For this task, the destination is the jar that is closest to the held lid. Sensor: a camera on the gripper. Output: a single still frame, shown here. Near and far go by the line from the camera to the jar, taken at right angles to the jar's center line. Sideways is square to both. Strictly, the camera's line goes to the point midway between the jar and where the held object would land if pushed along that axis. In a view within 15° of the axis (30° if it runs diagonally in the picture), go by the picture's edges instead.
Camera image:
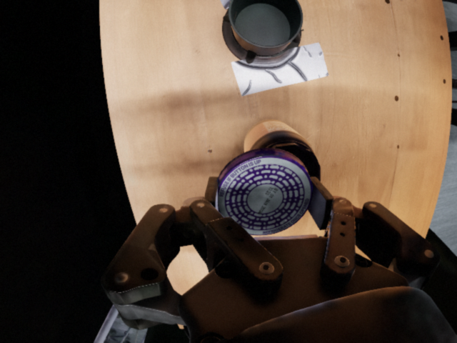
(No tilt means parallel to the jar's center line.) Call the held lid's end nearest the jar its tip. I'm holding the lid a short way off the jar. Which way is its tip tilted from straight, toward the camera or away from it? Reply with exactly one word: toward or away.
toward
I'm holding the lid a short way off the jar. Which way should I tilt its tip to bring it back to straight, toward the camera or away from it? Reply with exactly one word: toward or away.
away
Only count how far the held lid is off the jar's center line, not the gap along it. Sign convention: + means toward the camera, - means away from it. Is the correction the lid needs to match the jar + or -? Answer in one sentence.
The correction is -.
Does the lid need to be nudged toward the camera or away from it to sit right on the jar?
Away from it
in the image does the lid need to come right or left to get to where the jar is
right
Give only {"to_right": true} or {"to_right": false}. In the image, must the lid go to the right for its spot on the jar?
{"to_right": true}
